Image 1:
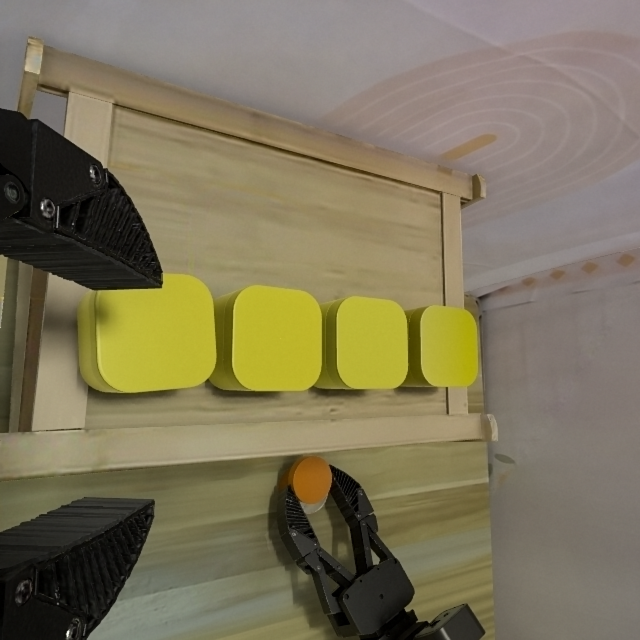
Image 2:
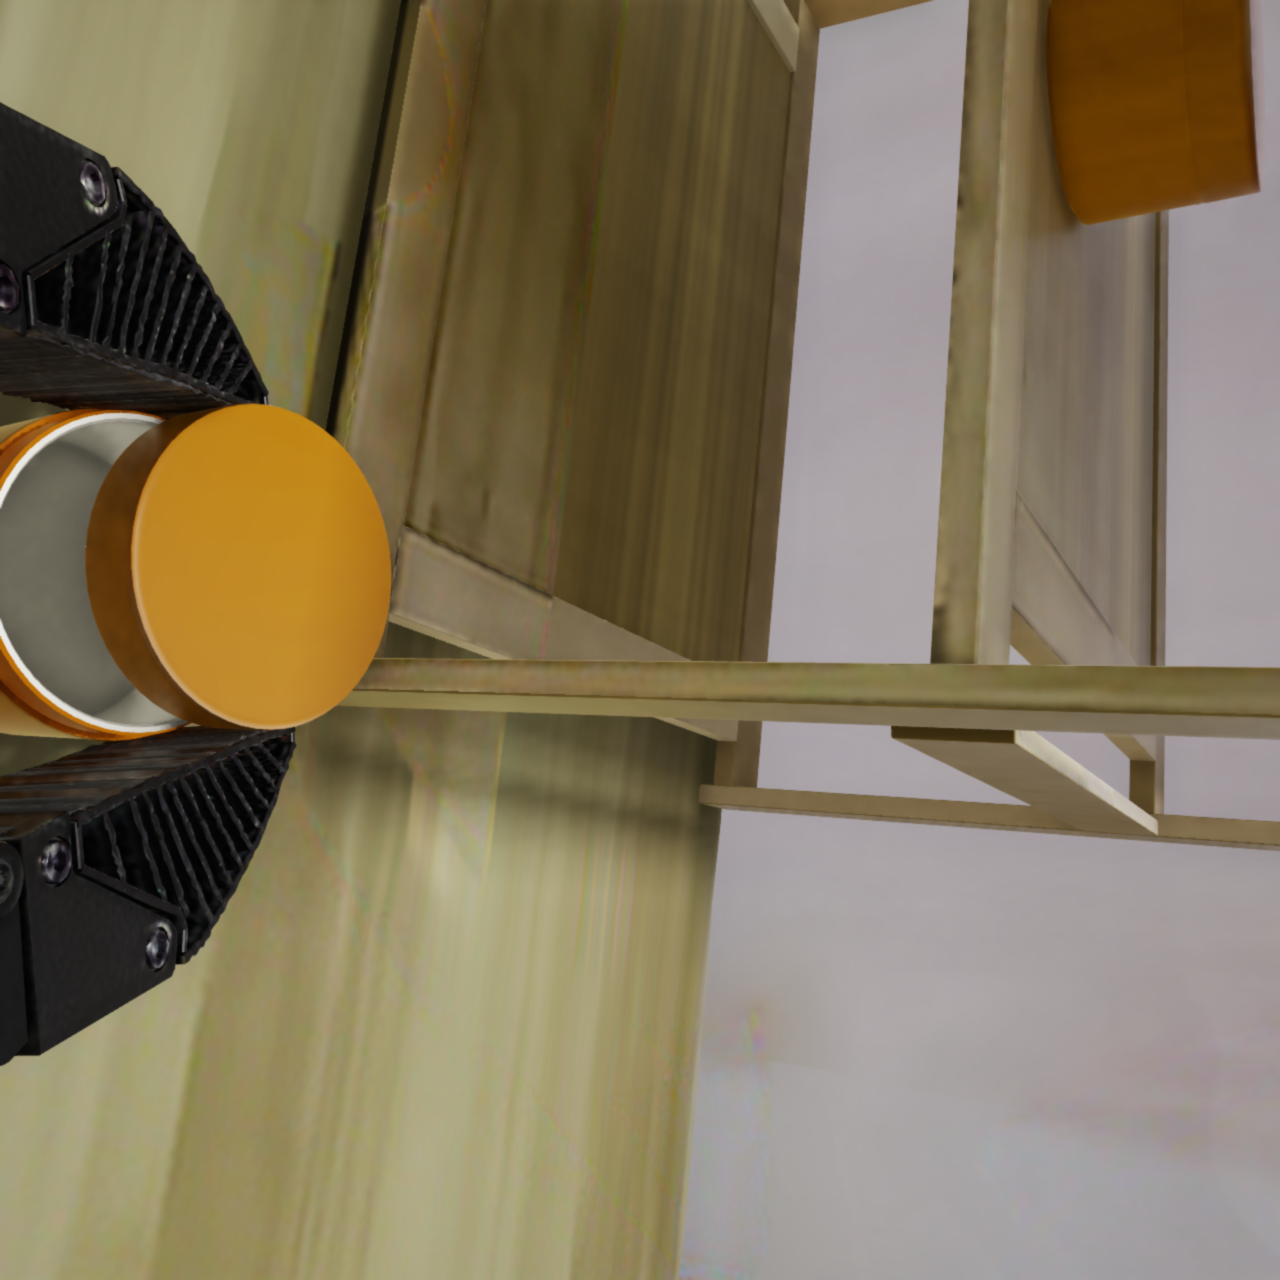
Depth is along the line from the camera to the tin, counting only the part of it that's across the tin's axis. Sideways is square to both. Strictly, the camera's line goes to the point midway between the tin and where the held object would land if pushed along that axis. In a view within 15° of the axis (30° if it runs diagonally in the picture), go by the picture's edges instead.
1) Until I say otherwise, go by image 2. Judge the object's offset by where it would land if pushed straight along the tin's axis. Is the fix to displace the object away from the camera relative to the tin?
No
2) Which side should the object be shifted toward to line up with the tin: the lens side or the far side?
the lens side
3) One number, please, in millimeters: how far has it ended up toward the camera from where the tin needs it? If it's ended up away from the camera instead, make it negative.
-14.8 mm
